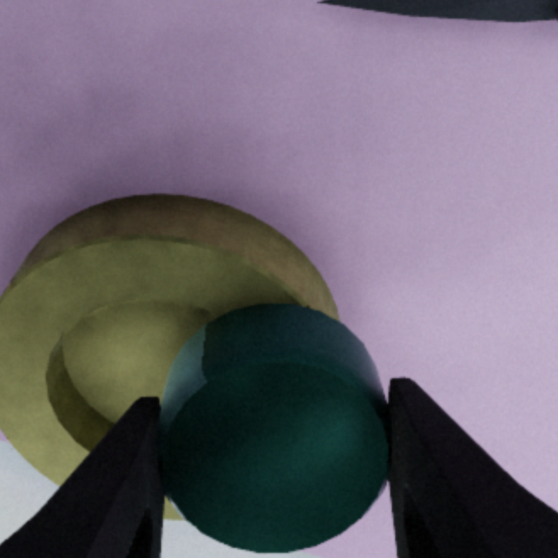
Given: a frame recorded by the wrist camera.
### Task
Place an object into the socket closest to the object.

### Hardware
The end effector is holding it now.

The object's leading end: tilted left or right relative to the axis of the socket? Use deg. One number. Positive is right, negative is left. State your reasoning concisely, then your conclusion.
Leading end at (273,401)
10 mm back along its center line: (275,440)
If it were straight, that would be at (269,449)
The difference has a component of 4.0 px right
At about 6.89 px/mm, that's 4.0 / 6.89 = 0.6 mm
Its rear end leans asin(0.6 / 10) = 3° that way, so its leading end points left
Answer: -3
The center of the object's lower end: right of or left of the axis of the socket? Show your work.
Leading end at (273,401), socket at (161,394)
Gap along the axis ≈ 4.0 mm
Pushed straight in, it lands at (274,384)
Its miss has a component of 110.0 px right
Scale that way ≈ 6.18 px/mm
Offset = 110.0 / 6.18 = 17.8 mm
Answer: right
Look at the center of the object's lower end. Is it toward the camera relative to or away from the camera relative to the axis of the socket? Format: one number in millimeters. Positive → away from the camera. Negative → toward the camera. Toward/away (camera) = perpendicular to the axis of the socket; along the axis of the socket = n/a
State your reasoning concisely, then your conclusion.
Leading end at (273,401), socket at (161,394)
Gap along the axis ≈ 4.0 mm
Pushed straight in, it lands at (274,384)
Its miss has a component of 28.7 px toward the camera
Scale that way ≈ 4.77 px/mm
Offset = 28.7 / 4.77 = 6.0 mm
Answer: -6.0
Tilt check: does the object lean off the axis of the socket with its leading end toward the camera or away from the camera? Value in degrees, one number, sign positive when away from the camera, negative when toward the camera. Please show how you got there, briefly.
If it were straight, the object would be seen about 42° from end-on
It's seen about 32° from end-on
Its rear end leans 42 - 32 = 10° toward the camera, so its leading end points away from the camera
Answer: +10
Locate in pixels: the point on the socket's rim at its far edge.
(149,476)
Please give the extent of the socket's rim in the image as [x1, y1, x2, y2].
[45, 298, 276, 478]
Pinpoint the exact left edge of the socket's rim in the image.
(45,375)
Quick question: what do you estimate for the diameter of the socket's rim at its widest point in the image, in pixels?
233 px
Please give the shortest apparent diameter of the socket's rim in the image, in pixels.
177 px
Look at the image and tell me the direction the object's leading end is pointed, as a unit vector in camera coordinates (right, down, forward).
[-0.05, -0.31, 0.95]
